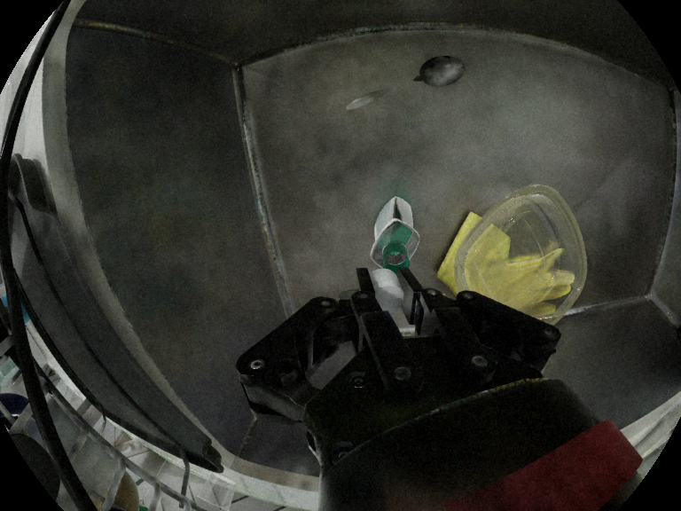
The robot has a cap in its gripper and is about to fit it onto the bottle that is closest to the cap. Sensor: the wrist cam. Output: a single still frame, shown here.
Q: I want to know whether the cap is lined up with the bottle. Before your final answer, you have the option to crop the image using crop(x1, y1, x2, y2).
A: crop(310, 220, 420, 330)
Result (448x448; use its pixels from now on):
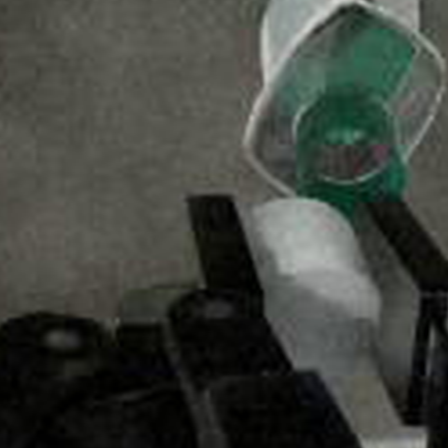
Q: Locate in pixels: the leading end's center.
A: [287, 257]
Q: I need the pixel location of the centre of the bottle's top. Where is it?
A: [347, 177]
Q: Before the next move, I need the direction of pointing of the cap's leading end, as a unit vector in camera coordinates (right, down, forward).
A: [-0.06, -0.47, 0.88]
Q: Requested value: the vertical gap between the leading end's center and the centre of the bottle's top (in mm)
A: 23 mm
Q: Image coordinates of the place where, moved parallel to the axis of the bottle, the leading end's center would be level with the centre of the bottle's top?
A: [291, 192]
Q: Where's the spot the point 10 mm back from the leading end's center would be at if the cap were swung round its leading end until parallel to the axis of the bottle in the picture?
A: [284, 291]
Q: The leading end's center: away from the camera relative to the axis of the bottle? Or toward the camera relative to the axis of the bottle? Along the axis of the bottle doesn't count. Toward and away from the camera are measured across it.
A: Away
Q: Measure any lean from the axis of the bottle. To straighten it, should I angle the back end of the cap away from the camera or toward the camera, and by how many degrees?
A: Toward the camera, 4 degrees
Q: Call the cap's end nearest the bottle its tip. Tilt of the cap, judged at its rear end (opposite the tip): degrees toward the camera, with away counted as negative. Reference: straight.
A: -4°
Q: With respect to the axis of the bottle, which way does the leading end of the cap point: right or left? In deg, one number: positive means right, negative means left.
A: -13
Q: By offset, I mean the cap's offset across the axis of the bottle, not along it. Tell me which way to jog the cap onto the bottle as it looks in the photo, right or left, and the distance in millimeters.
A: Right, 10 millimeters
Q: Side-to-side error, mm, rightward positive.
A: -10 mm
